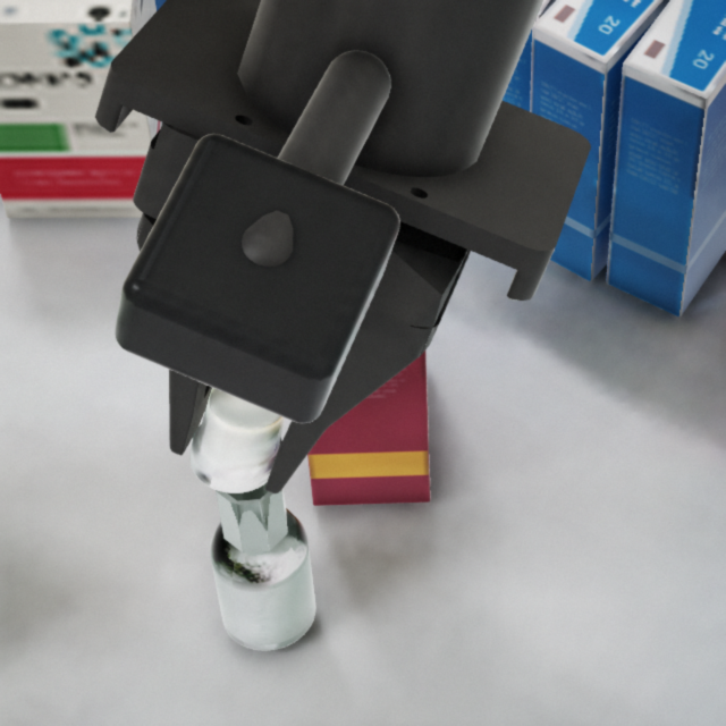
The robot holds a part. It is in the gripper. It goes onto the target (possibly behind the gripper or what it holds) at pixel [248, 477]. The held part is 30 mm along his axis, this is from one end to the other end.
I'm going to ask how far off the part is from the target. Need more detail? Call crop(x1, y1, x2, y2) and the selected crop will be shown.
crop(170, 350, 340, 520)
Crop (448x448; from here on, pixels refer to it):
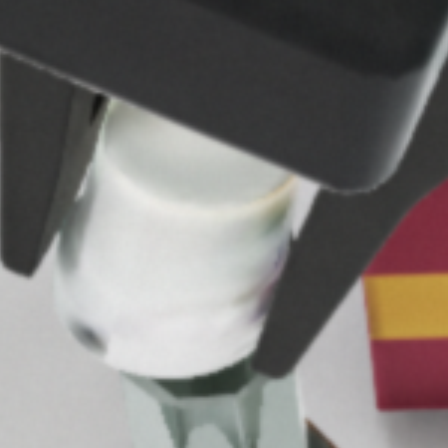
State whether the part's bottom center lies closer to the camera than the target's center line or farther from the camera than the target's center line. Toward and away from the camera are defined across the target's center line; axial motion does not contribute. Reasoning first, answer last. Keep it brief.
Bottom at (168, 286), target at (205, 335)
Gap along the axis ≈ 5.8 mm
Pushed straight on, it lands at (174, 319)
Its miss has a component of 20.6 px farther from the camera
Scale that way ≈ 8.96 px/mm
Offset = 20.6 / 8.96 = 2.3 mm
Answer: farther
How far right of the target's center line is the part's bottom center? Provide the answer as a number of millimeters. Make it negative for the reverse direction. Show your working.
Bottom at (168, 286), target at (205, 335)
Gap along the axis ≈ 5.8 mm
Pushed straight on, it lands at (174, 319)
Its miss has a component of 28.3 px left
Scale that way ≈ 10.58 px/mm
Offset = 28.3 / 10.58 = 2.7 mm
Answer: -2.7
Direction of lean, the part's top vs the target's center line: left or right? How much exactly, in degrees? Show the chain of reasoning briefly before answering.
Bottom at (168, 286)
20 mm back along its center line: (194, 181)
If it were straight, that would be at (149, 168)
The difference has a component of 42.7 px right
At about 10.98 px/mm, that's 42.7 / 10.98 = 3.9 mm
Its top leans asin(3.9 / 20) = 11° that way, so its bottom points left
Answer: right, 11 deg
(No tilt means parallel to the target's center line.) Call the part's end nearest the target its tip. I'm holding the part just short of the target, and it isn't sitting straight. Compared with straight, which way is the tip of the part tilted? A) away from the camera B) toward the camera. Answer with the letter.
A
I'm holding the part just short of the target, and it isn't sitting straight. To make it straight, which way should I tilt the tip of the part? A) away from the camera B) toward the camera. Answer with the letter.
B
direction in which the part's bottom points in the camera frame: [-0.17, 0.51, 0.84]
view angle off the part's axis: 29 deg
